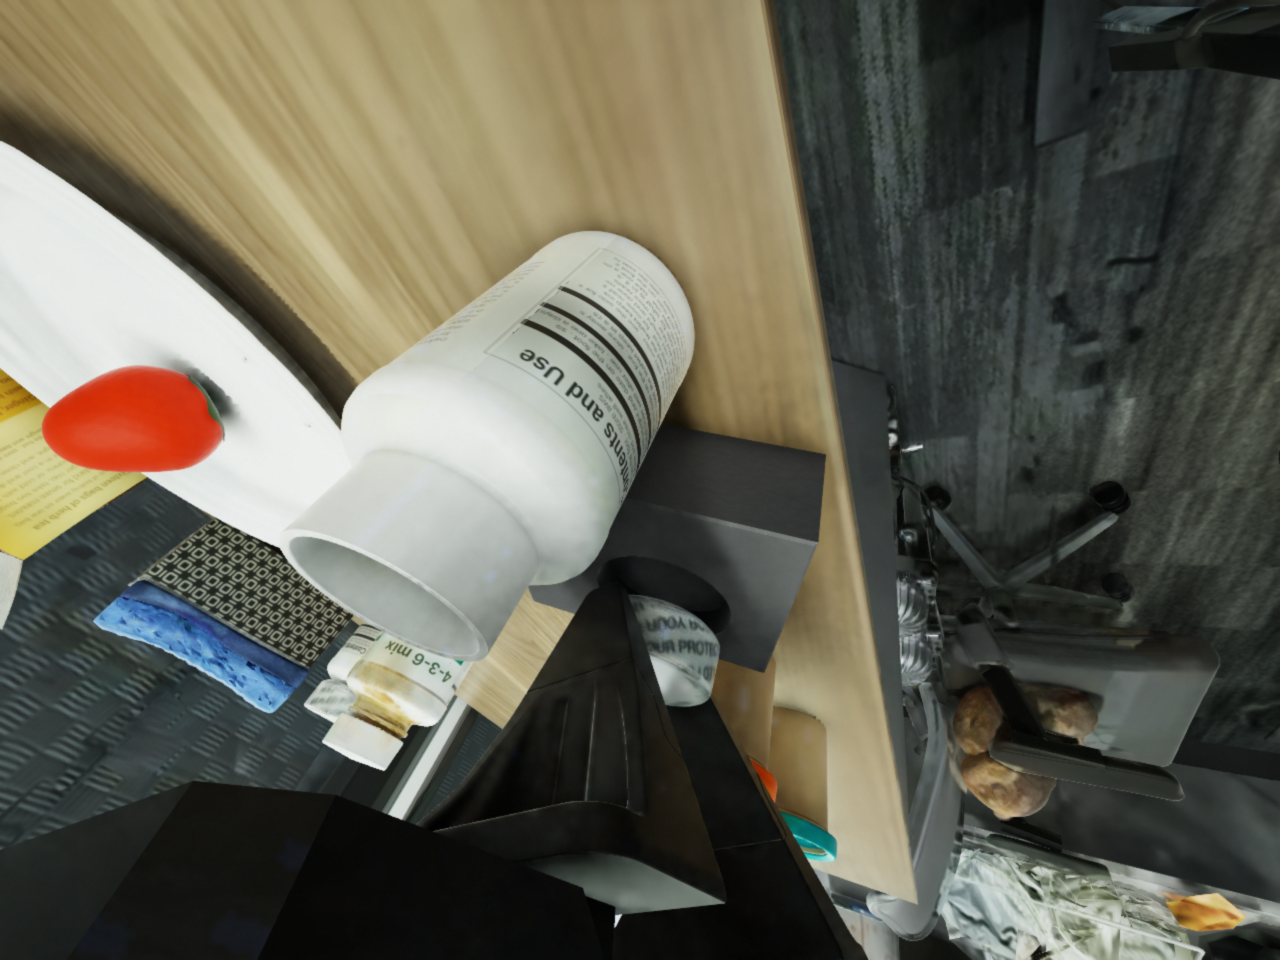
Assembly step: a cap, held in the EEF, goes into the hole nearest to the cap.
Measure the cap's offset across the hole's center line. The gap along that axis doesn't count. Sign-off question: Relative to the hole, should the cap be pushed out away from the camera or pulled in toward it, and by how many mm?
In toward the camera, 2.5 mm
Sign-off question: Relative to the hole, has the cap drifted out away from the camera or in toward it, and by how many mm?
Out away from the camera, 2.5 mm
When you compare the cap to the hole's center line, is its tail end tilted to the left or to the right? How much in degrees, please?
2° right
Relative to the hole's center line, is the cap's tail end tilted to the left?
No
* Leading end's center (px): [656, 626]
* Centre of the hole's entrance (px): [661, 599]
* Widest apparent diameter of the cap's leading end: 127 px
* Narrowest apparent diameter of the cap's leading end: 55 px
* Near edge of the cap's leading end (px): [666, 597]
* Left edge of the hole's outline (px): [597, 575]
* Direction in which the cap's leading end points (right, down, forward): [0.29, -0.70, 0.65]
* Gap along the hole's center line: 7.6 mm
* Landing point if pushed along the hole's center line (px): [663, 604]
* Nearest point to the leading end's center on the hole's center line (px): [653, 621]
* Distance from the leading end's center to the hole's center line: 2.8 mm
